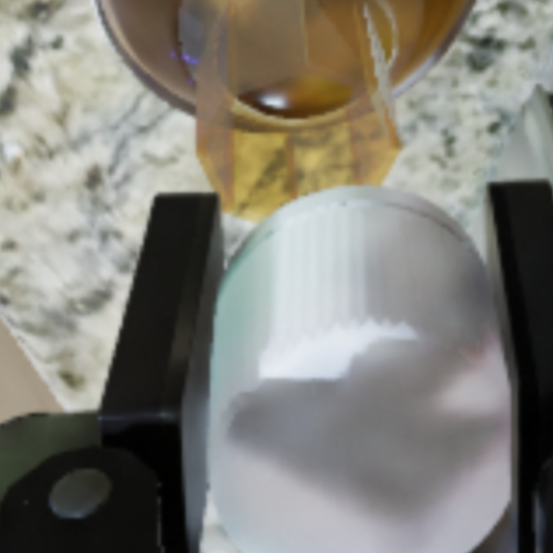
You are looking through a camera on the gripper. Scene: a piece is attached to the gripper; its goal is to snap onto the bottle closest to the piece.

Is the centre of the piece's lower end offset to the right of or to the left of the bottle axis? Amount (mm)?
4.2 mm right

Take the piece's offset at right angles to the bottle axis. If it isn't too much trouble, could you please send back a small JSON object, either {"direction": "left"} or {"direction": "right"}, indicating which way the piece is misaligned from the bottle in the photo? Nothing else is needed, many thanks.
{"direction": "right"}
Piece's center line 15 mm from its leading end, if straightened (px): (367, 413)
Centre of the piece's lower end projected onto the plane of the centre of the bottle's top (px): (335, 164)
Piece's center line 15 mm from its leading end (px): (364, 400)
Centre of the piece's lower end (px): (354, 309)

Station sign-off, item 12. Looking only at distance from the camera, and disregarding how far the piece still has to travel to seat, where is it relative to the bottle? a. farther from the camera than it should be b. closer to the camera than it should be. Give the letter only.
a

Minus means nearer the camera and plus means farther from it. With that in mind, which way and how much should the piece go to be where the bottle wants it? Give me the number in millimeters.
-2.8 mm

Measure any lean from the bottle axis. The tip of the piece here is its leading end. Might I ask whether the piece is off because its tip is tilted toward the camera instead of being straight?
No

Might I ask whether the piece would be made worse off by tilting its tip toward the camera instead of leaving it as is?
No
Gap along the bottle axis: 26.4 mm

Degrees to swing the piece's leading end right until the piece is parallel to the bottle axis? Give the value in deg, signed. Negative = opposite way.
-1
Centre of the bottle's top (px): (300, 150)
